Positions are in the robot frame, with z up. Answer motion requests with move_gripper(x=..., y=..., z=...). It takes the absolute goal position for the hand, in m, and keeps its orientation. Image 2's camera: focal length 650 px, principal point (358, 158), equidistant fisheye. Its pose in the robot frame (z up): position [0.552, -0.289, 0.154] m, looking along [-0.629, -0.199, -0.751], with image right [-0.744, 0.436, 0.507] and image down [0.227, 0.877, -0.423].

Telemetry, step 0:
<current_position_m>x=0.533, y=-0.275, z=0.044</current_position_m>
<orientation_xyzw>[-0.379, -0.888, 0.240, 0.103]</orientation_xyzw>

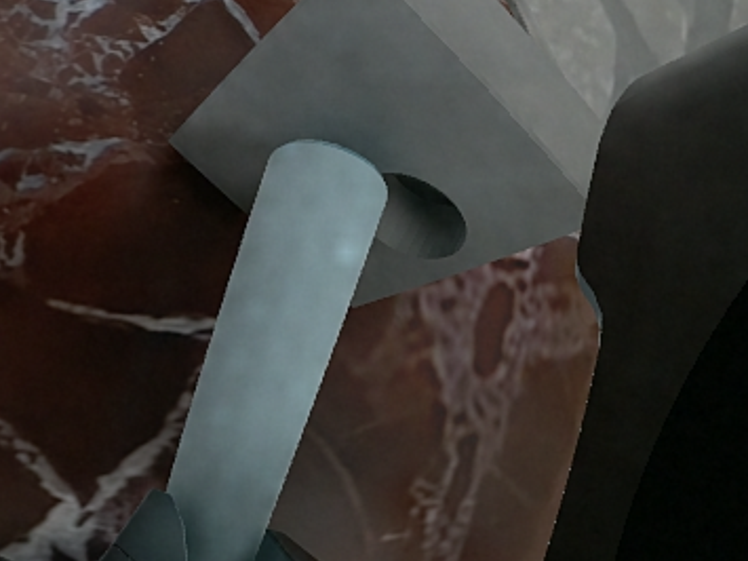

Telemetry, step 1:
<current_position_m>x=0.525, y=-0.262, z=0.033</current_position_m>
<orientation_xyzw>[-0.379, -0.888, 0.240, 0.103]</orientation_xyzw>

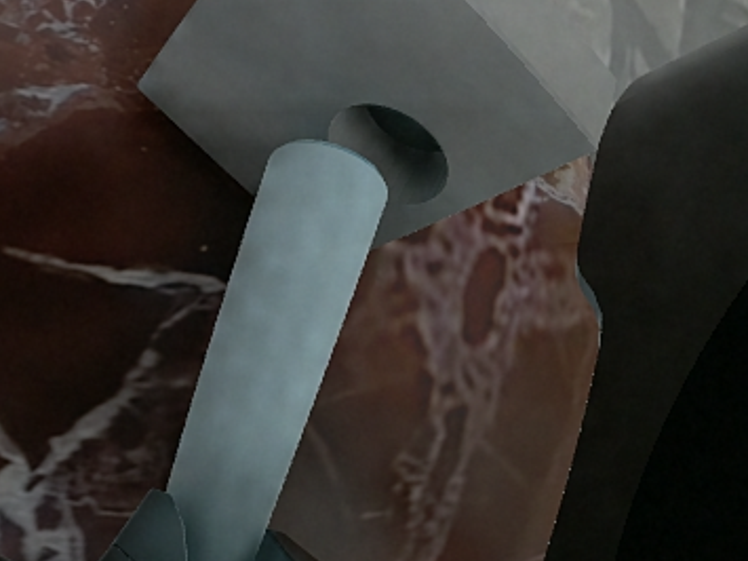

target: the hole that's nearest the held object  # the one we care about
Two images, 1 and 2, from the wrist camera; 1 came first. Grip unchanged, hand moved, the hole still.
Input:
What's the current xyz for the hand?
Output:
x=0.525, y=-0.262, z=0.033
